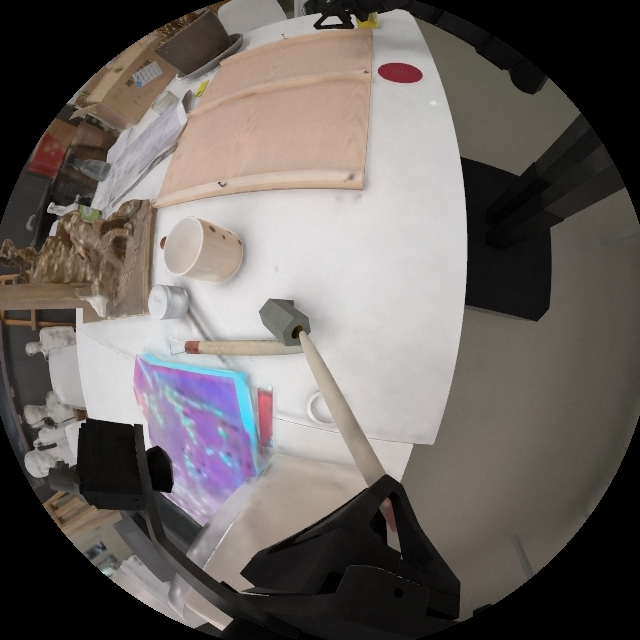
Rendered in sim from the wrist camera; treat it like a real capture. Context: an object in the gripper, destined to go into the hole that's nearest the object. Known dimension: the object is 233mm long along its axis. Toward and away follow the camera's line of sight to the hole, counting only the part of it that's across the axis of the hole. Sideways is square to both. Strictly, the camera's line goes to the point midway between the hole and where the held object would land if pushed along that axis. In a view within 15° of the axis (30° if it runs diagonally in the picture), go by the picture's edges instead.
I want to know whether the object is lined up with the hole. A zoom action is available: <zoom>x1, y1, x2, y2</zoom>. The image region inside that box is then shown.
<zoom>240, 300, 340, 400</zoom>
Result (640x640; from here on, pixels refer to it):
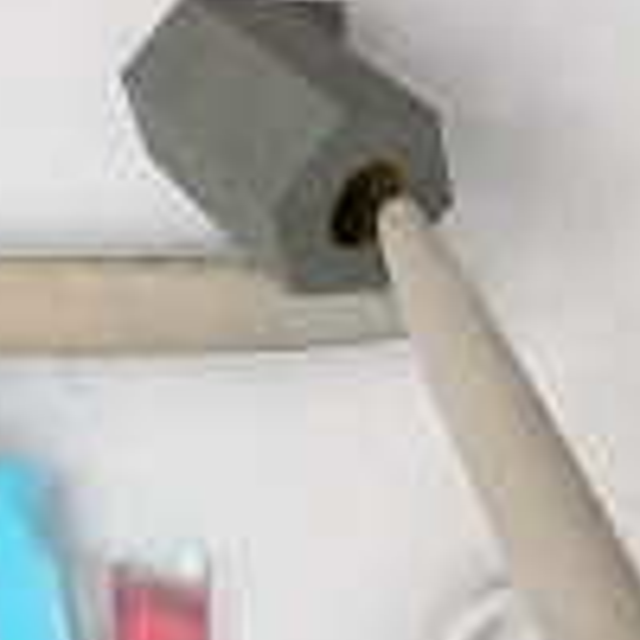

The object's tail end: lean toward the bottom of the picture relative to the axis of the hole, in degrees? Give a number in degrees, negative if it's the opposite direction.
+15

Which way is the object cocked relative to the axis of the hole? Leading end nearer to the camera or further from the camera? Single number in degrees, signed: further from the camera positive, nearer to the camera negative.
+10
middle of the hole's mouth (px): (365, 206)
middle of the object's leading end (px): (394, 211)
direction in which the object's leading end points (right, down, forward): [-0.34, -0.52, 0.78]
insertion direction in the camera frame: [-0.62, -0.42, 0.66]
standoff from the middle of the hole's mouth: 6.6 mm
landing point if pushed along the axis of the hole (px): (371, 192)
